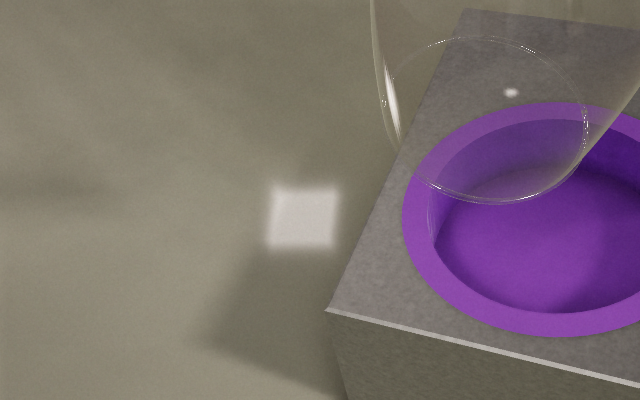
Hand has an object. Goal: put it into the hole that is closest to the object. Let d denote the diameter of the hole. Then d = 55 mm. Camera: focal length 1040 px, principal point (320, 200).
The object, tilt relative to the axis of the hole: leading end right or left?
Left
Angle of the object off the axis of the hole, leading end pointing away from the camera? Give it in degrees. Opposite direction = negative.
8
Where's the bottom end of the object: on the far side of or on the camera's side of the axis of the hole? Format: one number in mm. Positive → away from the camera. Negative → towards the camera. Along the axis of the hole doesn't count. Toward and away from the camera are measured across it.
19.8
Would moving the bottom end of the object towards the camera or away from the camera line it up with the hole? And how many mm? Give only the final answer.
19.8 mm towards
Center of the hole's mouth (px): (552, 208)
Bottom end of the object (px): (484, 117)
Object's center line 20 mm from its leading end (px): (499, 60)
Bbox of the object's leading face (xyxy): [380, 37, 588, 206]
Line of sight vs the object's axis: 38 degrees
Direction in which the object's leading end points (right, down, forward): [-0.03, 0.53, 0.85]
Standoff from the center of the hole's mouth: 9.4 mm
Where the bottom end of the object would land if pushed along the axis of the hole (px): (485, 145)
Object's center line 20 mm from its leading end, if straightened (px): (480, 50)
